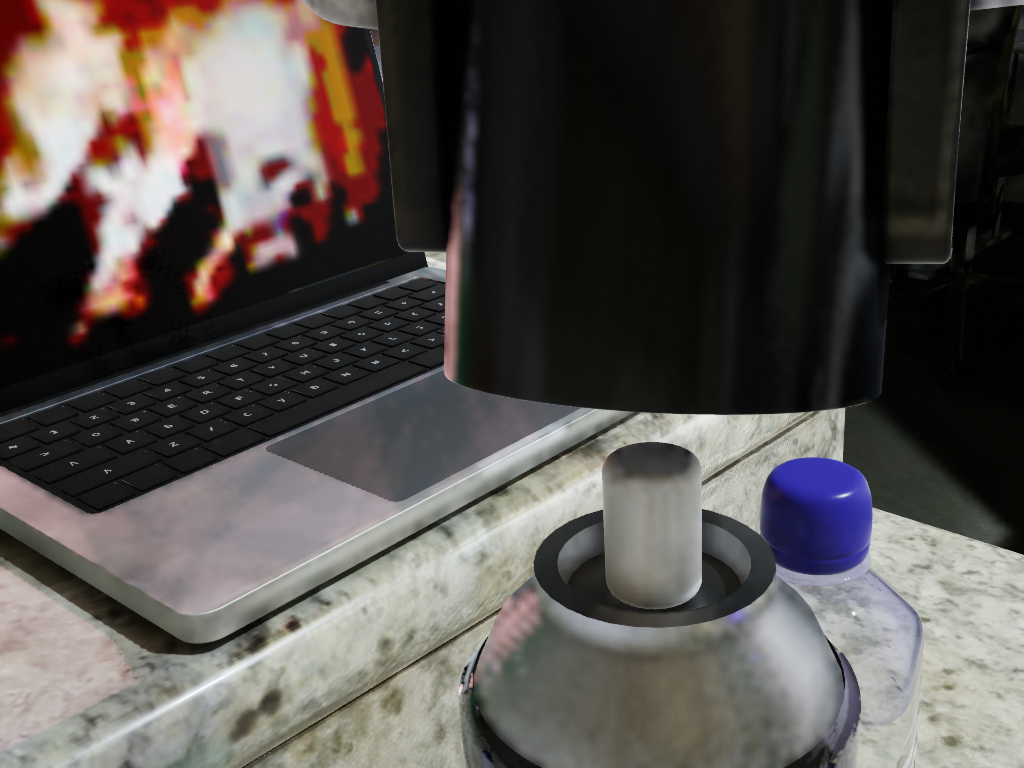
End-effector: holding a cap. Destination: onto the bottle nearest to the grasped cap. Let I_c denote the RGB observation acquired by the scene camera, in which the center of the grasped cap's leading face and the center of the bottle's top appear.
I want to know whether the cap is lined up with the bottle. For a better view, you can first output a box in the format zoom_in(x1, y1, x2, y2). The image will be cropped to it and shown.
zoom_in(350, 0, 970, 620)
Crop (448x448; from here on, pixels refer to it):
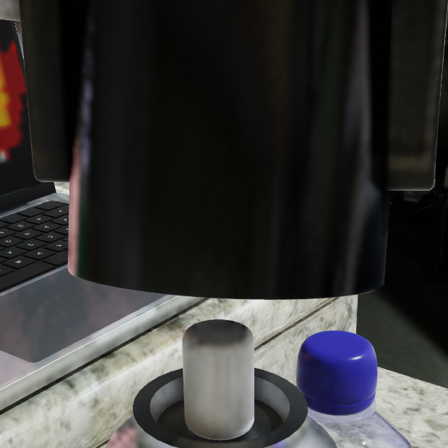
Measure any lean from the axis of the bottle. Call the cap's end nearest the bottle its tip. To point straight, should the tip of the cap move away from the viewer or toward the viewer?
away
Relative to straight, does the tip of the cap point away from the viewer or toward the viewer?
toward
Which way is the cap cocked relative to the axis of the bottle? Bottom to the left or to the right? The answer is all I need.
left
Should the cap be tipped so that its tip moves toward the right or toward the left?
Its tip should move toward the right.
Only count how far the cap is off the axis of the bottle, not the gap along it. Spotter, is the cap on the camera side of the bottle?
No
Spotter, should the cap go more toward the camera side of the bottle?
Yes
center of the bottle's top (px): (218,331)
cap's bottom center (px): (222,273)
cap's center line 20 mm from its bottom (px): (228,152)
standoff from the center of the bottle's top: 9.0 mm
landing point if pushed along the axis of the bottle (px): (223,321)
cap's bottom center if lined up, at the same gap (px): (217,281)
